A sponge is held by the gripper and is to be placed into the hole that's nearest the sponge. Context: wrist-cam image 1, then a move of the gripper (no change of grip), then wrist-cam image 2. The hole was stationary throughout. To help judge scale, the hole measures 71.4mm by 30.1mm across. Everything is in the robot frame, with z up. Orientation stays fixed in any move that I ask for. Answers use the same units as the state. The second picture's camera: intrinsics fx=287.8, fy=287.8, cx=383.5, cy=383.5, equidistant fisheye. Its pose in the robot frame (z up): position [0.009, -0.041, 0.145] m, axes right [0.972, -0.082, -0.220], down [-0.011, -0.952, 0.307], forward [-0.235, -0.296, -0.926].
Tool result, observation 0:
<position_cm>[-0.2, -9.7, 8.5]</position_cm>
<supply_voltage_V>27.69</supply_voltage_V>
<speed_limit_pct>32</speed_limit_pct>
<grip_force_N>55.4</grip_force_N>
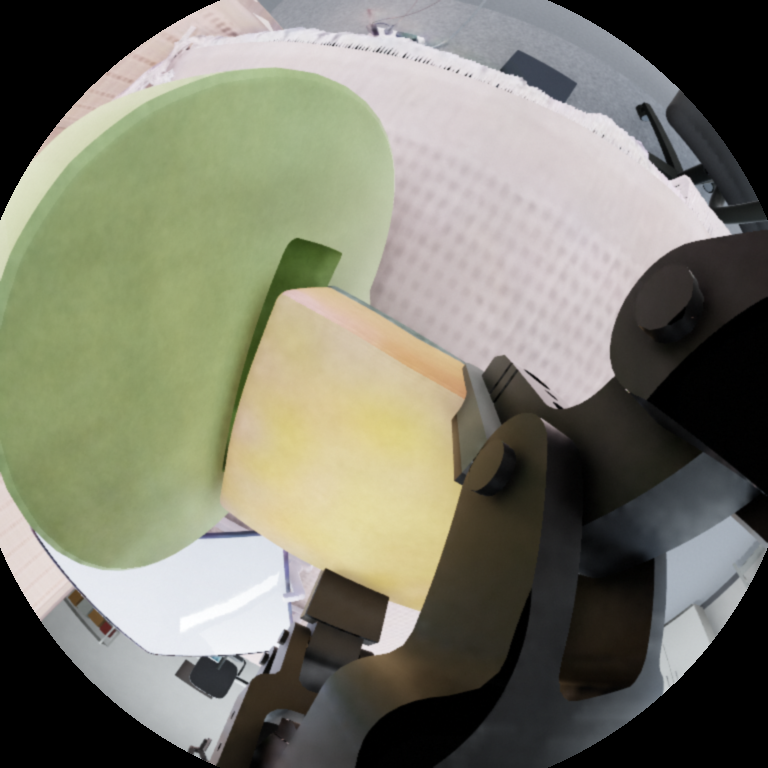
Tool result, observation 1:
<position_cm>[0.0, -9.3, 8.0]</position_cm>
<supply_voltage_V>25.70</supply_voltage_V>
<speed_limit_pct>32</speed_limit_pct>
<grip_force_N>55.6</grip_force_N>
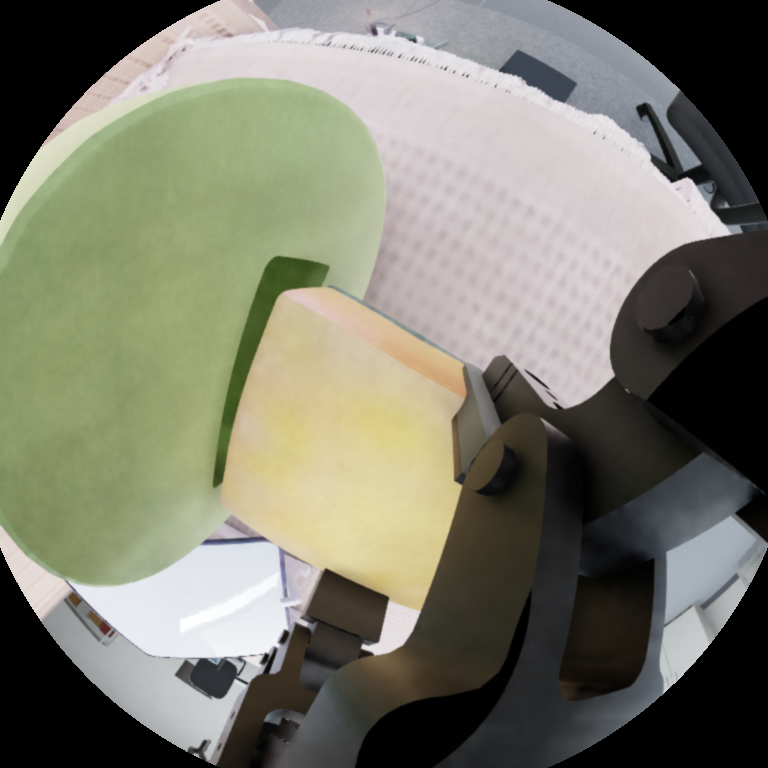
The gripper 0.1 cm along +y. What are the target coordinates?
[0.0, -9.2, 8.0]
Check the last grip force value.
55.6 N
